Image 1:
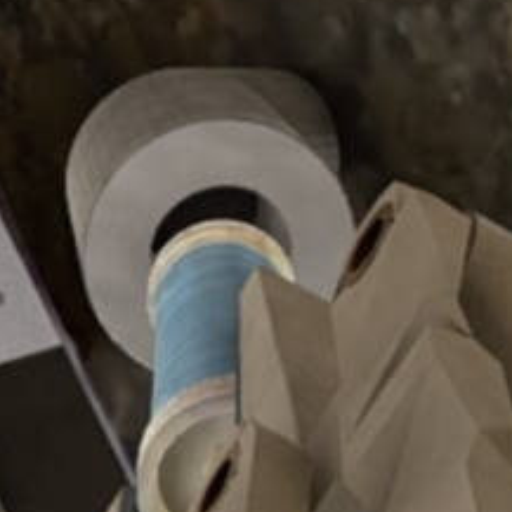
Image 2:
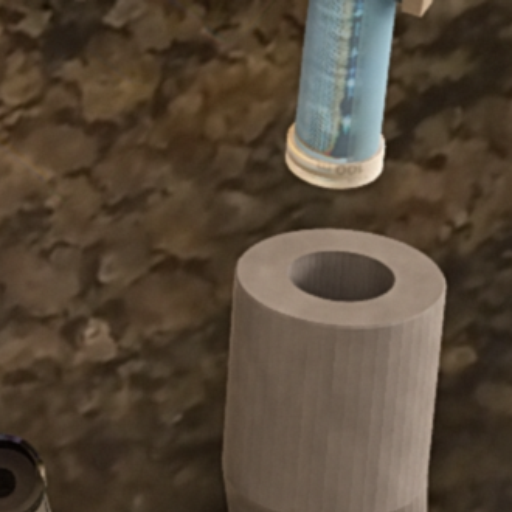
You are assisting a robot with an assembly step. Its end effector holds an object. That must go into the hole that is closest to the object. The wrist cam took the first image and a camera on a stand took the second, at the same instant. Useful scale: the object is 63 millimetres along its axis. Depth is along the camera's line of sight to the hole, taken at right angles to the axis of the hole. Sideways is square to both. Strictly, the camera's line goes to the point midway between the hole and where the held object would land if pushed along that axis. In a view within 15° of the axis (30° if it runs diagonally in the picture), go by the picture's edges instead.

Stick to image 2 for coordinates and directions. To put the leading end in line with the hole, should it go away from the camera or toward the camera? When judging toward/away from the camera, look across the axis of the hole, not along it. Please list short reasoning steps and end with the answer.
Image 2: leading end at (333, 162), hole at (340, 276)
Image 1: leading end at (220, 286), hole at (221, 253)
Let g be the gap along the axis, d the offset away from image 2's camera, and s the offset to the right in image 2
s ≈ -3.5 mm
In image 2 it looks 23.3 mm out along the axis: 0.89 g + 0.46 d = 23.3
In image 1 it looks -2.3 mm across the axis (right is positive): 0.79 d - 0.61 s = -2.3
Solving: g = 29.1 mm, d = -5.6 mm
Answer: away
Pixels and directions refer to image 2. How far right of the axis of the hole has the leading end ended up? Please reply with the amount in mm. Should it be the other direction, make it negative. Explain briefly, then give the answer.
Leading end at (333, 162), hole at (340, 276)
Gap along the axis ≈ 29.1 mm
Pushed straight in, it lands at (323, 286)
Its miss has a component of 16.2 px left
Scale that way ≈ 4.7 px/mm
Offset = 16.2 / 4.7 = 3.4 mm
Answer: -3.4
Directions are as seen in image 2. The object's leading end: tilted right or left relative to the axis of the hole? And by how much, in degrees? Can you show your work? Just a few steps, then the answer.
Leading end at (333, 162)
30 mm back along its center line: (347, 39)
If it were straight, that would be at (344, 30)
The difference has a component of 4.0 px right
At about 4.92 px/mm, that's 4.0 / 4.92 = 0.8 mm
Its back end leans asin(0.8 / 30) = 2° that way, so its leading end points left
Answer: left, 2°
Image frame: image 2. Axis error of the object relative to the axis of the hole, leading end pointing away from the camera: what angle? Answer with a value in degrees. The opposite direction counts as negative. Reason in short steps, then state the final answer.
If it were straight, the object would be seen about 64° from end-on
It's seen about 57° from end-on
Its back end leans 64 - 57 = 7° toward the camera, so its leading end points away from the camera
Answer: +7
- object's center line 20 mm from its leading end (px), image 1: (225, 338)
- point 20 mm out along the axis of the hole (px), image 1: (243, 293)
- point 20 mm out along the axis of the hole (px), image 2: (347, 191)
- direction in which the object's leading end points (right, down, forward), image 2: [-0.07, 0.79, 0.61]
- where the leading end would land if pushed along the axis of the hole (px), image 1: (191, 228)
